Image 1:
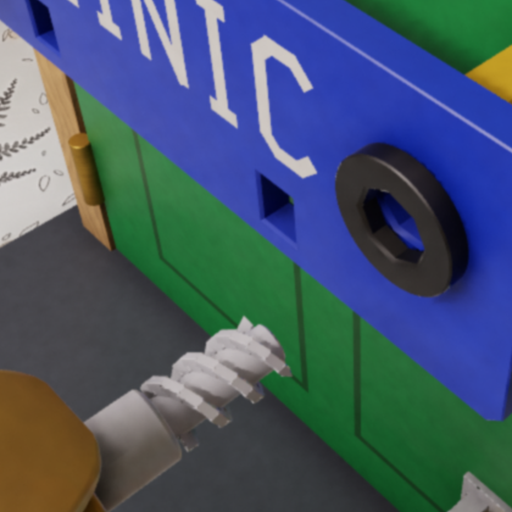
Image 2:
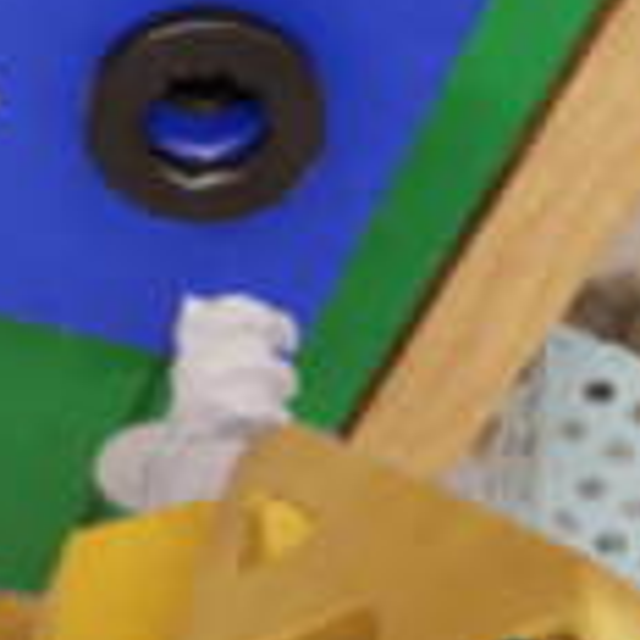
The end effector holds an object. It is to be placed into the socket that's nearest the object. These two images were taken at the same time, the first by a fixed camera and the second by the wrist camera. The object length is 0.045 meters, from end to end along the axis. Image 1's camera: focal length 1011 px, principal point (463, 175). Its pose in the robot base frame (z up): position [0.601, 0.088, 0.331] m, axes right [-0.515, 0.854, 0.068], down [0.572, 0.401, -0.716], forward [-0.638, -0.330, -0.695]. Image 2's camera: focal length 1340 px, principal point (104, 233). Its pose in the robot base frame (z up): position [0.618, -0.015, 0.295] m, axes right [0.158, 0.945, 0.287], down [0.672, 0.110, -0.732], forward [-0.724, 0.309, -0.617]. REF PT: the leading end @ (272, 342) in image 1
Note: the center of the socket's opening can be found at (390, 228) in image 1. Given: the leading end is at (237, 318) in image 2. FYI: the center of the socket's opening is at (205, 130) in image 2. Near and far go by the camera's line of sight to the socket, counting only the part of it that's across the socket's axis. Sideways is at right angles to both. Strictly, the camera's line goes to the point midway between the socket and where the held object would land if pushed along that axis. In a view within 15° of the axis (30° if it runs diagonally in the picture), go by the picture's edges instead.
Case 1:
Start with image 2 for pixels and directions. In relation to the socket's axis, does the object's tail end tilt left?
yes
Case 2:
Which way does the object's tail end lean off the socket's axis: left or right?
left
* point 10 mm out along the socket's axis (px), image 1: (338, 264)
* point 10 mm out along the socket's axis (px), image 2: (208, 193)
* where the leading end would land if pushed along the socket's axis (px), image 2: (227, 150)
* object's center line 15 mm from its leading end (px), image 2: (229, 457)
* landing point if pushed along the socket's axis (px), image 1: (404, 246)
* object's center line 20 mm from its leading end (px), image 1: (138, 437)
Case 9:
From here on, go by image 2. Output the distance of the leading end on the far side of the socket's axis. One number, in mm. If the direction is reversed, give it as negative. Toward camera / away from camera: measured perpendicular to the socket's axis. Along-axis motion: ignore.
2.6
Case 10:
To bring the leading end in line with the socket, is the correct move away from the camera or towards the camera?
towards
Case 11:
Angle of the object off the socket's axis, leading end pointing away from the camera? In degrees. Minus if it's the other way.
-2
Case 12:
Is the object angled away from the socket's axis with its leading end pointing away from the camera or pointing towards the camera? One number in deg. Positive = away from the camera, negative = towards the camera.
-2
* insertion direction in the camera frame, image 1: [0.68, -0.48, 0.56]
